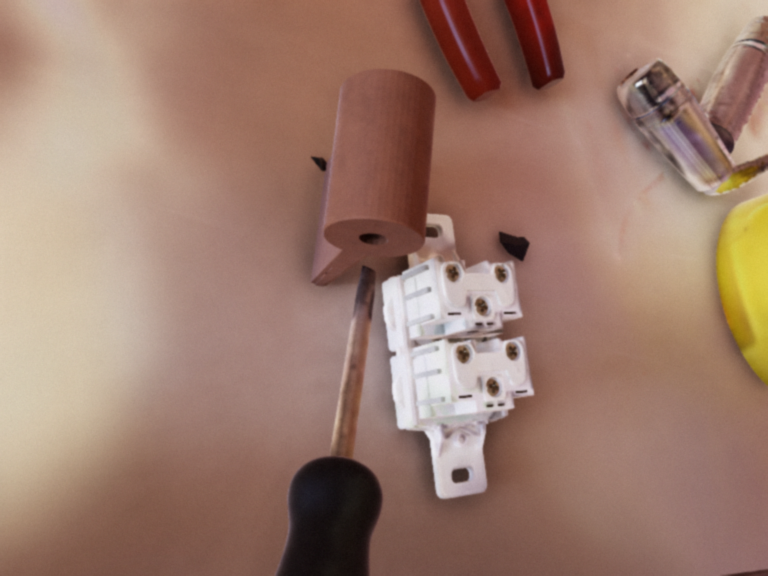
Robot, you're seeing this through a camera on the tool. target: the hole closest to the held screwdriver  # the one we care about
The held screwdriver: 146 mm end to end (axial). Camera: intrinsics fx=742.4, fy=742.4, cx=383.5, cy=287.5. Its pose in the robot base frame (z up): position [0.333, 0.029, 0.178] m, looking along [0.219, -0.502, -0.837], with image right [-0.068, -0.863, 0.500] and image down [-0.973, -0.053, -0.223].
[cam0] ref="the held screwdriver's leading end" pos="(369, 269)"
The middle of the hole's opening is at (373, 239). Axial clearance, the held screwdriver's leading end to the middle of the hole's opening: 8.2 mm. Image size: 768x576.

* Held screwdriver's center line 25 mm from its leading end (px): (359, 337)
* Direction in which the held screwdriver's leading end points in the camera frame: [0.08, -0.66, 0.75]
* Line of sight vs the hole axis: 69 degrees
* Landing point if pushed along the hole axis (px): (372, 239)
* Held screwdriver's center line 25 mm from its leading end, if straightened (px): (359, 363)

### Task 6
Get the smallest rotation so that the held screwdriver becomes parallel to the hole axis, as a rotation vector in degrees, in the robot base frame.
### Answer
[-5, -26, 16]

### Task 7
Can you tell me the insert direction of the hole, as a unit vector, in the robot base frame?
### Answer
[0.98, -0.18, 0.00]

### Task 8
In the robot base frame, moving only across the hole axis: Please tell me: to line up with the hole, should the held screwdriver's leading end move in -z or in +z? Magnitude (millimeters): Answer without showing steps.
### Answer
+z, 0.6 mm

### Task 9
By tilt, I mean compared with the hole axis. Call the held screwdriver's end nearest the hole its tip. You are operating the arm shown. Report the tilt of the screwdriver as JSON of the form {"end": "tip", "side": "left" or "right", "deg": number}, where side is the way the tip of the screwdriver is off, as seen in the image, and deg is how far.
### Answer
{"end": "tip", "side": "right", "deg": 2}

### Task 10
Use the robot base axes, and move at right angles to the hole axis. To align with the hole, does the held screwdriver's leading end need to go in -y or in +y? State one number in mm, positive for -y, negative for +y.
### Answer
0.1

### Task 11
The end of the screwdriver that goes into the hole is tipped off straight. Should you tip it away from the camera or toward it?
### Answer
toward
